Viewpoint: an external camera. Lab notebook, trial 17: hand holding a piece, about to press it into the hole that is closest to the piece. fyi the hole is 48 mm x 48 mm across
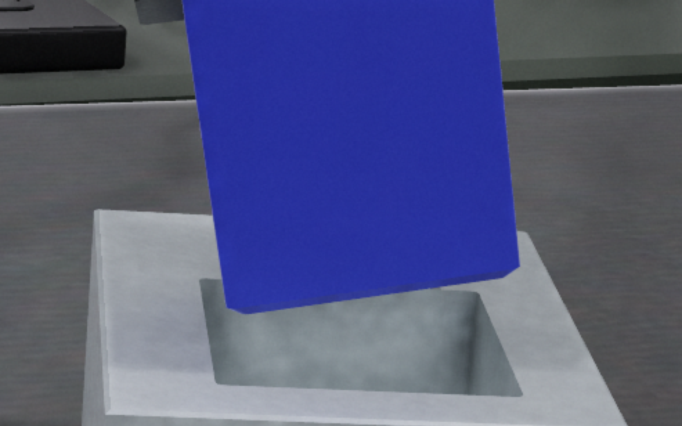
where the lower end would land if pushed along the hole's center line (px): [354, 329]
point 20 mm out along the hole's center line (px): [366, 218]
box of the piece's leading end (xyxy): [217, 190, 518, 320]

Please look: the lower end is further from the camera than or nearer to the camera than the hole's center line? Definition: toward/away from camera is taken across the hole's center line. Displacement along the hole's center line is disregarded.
further
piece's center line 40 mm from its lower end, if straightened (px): [384, 10]
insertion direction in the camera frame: [-0.11, 0.93, 0.34]
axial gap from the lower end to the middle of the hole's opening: 13.5 mm
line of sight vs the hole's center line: 70°
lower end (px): [361, 251]

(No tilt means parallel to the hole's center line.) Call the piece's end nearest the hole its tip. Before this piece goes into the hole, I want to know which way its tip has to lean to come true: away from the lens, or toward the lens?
Toward the lens

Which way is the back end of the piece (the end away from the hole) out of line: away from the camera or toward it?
Toward it
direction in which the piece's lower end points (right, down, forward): [0.10, 0.92, 0.37]
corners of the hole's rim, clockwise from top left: [198, 278], [478, 291], [524, 397], [215, 384]

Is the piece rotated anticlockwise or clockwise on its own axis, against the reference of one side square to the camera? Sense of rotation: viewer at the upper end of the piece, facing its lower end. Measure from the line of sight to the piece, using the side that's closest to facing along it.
anticlockwise
